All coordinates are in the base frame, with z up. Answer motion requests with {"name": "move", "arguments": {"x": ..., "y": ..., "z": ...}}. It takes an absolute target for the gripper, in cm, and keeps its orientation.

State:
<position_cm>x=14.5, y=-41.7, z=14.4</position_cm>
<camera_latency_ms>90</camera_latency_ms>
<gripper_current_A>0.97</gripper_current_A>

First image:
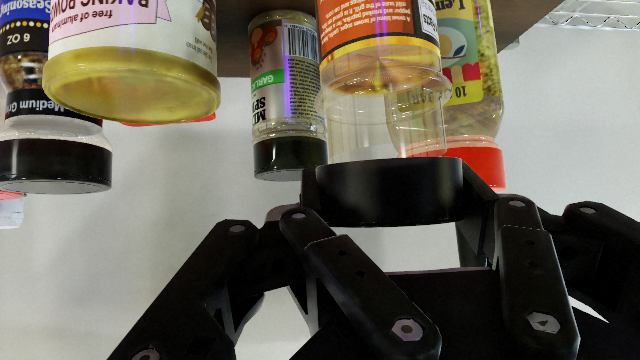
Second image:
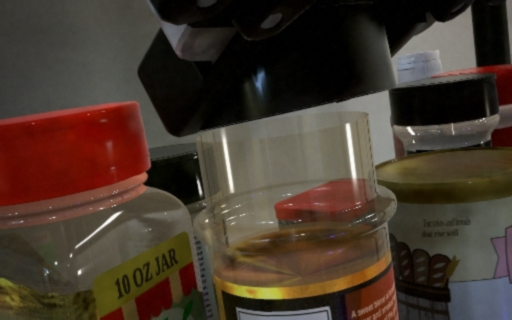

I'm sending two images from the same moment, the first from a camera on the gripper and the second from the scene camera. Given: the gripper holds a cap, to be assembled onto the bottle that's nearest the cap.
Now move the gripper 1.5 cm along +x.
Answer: {"name": "move", "arguments": {"x": 16.0, "y": -41.7, "z": 14.4}}
